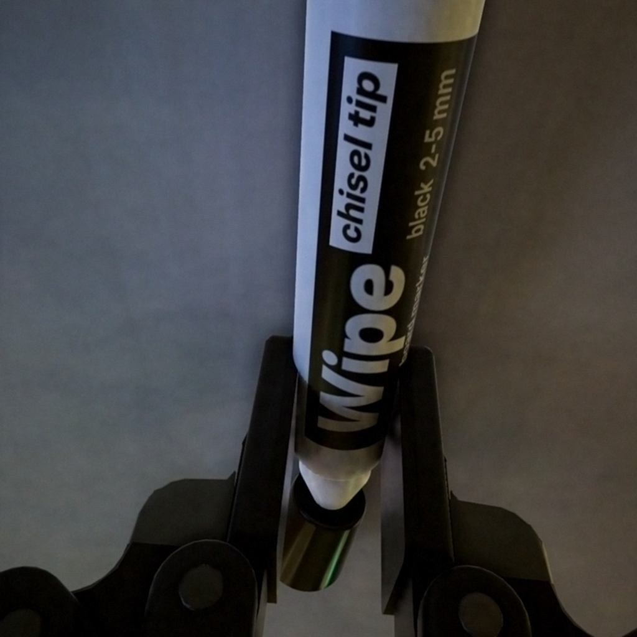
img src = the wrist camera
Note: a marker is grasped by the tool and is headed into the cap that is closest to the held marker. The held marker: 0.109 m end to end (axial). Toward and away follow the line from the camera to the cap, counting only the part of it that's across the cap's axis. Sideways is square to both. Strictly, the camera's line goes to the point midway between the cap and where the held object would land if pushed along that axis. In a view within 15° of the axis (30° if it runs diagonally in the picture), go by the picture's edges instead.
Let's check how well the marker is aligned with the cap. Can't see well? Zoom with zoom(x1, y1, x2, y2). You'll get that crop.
zoom(180, 240, 470, 530)
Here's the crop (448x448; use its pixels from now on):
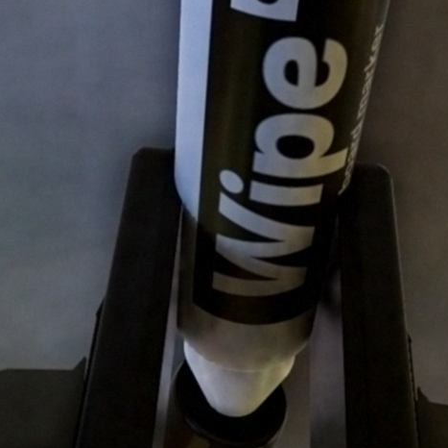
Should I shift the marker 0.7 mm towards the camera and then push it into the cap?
Not yet. That move goes the wrong way. Tilt the marker's back end 9.8° right and 7.1° away from the camera, pivoting on its leading end. Move the marker 0.7 mm away from the camera. Then slide it straight in.
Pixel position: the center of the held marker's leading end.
[234, 390]
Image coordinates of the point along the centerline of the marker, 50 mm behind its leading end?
[271, 102]
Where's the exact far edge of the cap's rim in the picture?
[248, 356]
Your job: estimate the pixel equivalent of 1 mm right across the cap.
7.3
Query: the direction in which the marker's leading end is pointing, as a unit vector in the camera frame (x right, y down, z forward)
[-0.06, 0.77, 0.63]
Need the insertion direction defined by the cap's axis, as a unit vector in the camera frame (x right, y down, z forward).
[-0.26, 0.78, 0.57]
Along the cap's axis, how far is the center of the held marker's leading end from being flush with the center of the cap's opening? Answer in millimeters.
1.8 mm
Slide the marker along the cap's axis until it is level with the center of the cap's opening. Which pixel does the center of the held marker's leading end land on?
[230, 397]
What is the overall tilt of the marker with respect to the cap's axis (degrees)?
12.1°
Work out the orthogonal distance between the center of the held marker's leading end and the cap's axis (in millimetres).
0.7 mm
